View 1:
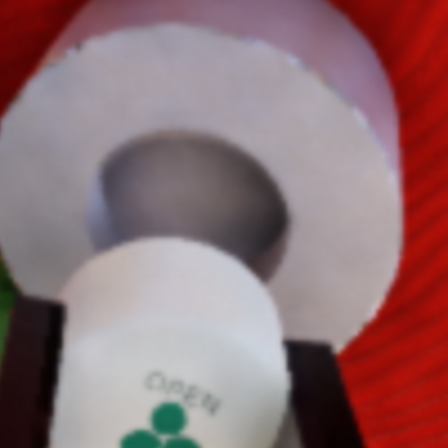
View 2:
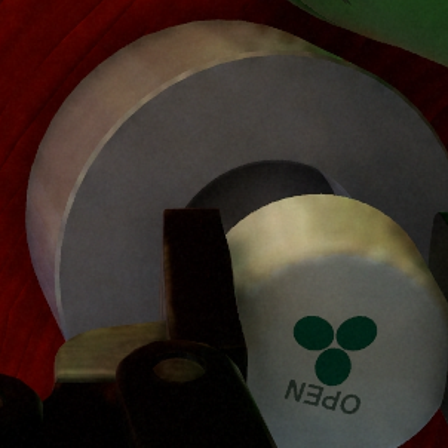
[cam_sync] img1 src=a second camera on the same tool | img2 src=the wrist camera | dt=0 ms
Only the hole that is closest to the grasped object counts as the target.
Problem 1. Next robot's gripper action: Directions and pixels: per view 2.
Swing the grasped object's back end 11° to the right and 4° toward the top of the picture, pivoting on its leading end. Shift the grasped object 1.4 mm to the right and 2.7 mm toward the bottom of the picture. Then push it straight in.
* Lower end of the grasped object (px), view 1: (163, 333)
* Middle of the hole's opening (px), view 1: (184, 222)
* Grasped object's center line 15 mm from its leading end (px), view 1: (165, 410)
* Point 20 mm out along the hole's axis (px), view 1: (160, 302)
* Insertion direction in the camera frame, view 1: [0.22, -0.39, 0.89]
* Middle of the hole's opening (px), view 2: (267, 262)
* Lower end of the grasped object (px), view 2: (311, 299)
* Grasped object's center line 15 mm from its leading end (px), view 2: (330, 351)
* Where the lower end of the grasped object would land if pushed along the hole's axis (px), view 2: (258, 246)
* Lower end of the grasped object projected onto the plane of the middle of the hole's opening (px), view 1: (190, 239)
